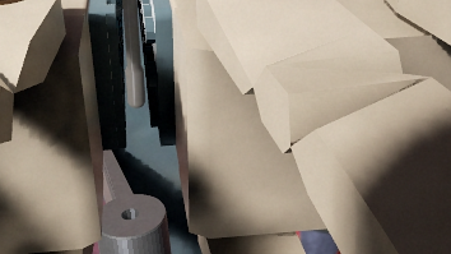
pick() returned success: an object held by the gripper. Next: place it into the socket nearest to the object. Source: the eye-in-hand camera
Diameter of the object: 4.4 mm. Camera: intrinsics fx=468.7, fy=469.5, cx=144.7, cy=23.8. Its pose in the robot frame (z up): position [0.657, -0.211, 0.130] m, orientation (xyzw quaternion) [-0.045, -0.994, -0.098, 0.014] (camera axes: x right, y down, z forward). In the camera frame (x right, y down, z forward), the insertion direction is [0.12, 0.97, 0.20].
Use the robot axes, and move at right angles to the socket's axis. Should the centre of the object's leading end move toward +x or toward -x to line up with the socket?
+x

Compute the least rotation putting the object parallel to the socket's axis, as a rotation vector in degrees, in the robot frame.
[5, 0, 3]

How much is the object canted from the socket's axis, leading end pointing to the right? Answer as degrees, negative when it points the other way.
-3

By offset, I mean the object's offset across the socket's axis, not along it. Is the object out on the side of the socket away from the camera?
No

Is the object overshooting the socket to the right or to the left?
right

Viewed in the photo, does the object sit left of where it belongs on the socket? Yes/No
No

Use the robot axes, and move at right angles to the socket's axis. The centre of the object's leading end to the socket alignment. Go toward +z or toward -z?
-z

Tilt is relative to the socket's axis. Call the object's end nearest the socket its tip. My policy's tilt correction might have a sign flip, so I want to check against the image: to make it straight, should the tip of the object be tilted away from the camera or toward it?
The tip should be tilted toward the camera.
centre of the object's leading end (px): (137, 104)
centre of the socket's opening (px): (130, 214)
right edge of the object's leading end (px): (146, 103)
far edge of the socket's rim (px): (129, 208)
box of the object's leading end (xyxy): [128, 100, 145, 109]
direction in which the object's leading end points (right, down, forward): [0.06, 0.96, 0.28]

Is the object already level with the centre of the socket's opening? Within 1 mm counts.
no
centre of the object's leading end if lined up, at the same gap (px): (113, 93)
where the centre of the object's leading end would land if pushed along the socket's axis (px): (154, 234)
